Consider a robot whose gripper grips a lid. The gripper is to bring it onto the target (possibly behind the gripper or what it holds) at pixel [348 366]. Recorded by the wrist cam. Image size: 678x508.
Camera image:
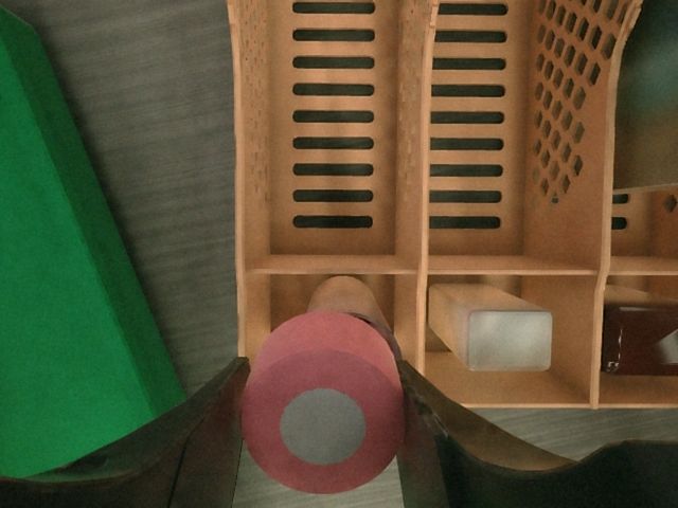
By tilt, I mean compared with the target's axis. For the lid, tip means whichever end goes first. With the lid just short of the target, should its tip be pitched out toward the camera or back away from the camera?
Back away from the camera
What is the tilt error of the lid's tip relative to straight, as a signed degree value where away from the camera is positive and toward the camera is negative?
-9°
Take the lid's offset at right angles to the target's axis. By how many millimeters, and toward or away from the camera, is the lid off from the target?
6.1 mm toward the camera.
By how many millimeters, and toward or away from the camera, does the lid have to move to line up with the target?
6.1 mm away from the camera.
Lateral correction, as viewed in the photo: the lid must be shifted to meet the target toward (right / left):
Right
